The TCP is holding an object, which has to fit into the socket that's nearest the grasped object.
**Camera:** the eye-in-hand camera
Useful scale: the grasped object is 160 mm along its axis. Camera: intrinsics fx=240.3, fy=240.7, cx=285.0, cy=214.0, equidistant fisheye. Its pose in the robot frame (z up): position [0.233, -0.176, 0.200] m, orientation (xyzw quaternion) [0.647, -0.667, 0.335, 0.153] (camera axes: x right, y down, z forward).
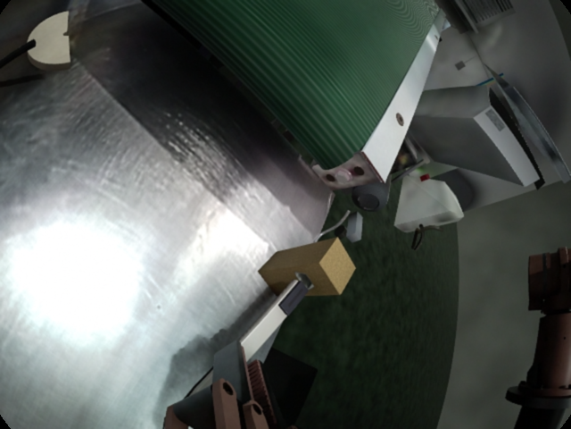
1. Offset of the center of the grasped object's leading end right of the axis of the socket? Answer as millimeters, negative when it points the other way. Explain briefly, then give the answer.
Leading end at [301, 285], socket at [304, 280]
Gap along the axis ≈ 5.2 mm
Pushed straight in, it lands at [304, 281]
Its miss has a component of 0.2 px right
Scale that way ≈ 1.2 px/mm
Offset = 0.2 / 1.2 = 0.2 mm
Answer: 0.2
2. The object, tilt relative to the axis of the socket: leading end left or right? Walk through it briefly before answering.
Leading end at [301, 285]
50 mm back along its center line: [262, 330]
If it were straight, that would be at [265, 331]
The difference has a component of 2.2 px left
At about 1.38 px/mm, that's 2.2 / 1.38 = 1.6 mm
Its rear end leans asin(1.6 / 50) = 2° that way, so its leading end points right
Answer: Right
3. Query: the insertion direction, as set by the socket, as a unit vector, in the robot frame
[0.58, -0.82, 0.00]
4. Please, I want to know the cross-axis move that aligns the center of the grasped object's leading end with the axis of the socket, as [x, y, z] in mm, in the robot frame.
[0.3, 0.2, 0.2]
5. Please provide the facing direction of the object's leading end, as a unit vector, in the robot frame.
[0.58, -0.81, 0.07]
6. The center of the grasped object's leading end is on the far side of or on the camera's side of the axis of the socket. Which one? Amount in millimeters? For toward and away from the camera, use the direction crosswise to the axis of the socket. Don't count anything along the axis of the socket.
0.3 mm to the far side
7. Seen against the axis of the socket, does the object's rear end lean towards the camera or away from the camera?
Away
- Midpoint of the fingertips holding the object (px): [239, 361]
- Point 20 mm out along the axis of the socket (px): [291, 297]
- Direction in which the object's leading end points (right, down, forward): [0.60, -0.53, 0.61]
